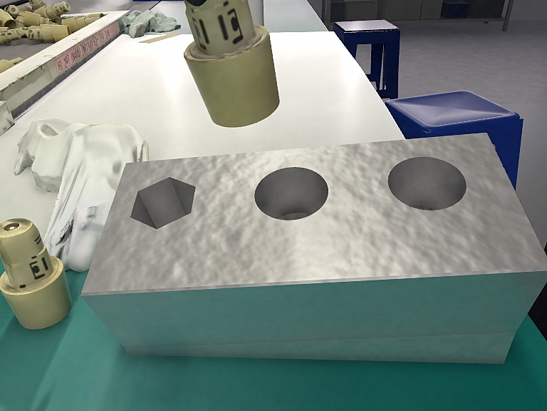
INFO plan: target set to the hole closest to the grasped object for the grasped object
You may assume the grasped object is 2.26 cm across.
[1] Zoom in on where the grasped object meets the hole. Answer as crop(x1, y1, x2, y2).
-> crop(100, 0, 430, 330)
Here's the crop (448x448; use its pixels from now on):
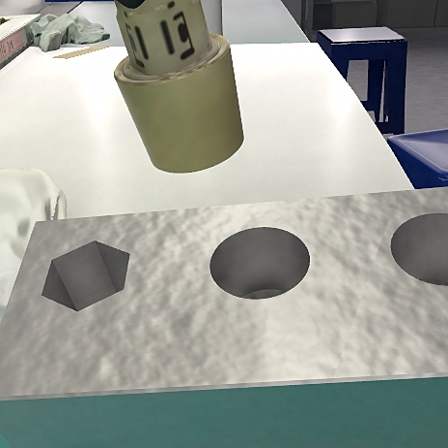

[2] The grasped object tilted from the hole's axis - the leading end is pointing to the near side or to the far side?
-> near side

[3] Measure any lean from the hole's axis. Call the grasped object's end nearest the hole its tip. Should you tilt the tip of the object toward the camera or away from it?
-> away

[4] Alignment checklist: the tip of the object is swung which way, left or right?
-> right

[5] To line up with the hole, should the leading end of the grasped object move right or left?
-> right

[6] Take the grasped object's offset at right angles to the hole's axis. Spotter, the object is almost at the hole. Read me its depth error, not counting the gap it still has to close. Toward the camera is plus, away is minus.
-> -3.4 mm

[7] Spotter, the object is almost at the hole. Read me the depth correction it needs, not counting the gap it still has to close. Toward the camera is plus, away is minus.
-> +3.4 mm
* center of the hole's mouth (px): (259, 261)
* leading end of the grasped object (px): (197, 148)
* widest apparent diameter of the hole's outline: 100 px
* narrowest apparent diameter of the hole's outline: 71 px
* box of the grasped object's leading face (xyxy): [151, 124, 244, 174]
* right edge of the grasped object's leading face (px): (244, 136)
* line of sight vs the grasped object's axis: 62.8°
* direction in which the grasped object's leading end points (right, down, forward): [0.22, 0.74, 0.64]
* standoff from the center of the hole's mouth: 32.9 mm
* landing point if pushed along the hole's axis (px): (219, 257)
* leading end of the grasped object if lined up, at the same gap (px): (244, 149)
